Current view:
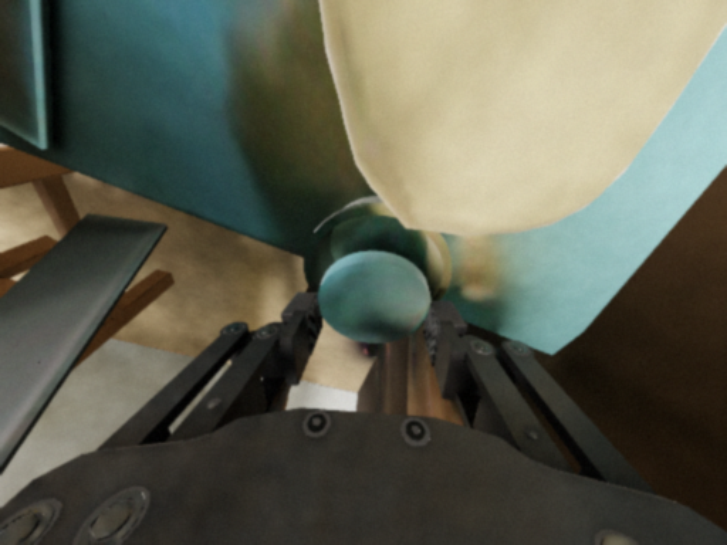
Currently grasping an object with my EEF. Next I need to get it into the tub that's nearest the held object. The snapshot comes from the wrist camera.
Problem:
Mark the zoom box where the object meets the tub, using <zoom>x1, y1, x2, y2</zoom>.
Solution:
<zoom>210, 140, 480, 410</zoom>
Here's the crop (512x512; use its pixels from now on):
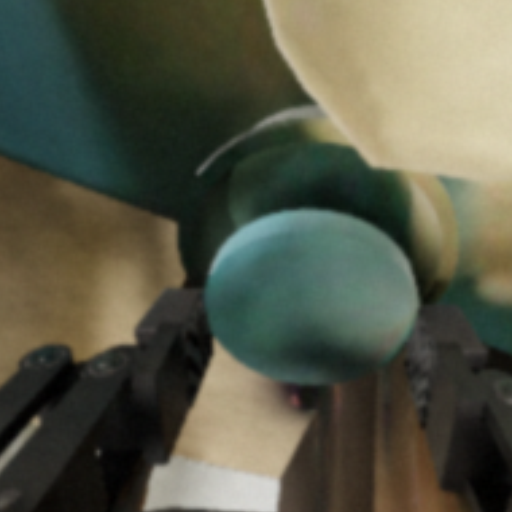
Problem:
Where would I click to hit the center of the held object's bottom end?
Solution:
(311, 288)
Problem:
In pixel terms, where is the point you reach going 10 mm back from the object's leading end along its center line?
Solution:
(309, 321)
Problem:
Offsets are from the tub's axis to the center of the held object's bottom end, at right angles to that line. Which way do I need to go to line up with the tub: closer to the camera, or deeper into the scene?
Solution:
Deeper into the scene.
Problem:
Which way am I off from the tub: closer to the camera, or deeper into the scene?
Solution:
Closer to the camera.
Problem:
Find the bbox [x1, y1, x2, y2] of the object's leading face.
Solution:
[214, 206, 410, 350]
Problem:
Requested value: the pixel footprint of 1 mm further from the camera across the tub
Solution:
3.1
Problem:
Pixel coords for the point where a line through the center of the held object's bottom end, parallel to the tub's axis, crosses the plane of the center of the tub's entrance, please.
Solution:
(314, 243)
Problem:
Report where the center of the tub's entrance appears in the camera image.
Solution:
(313, 258)
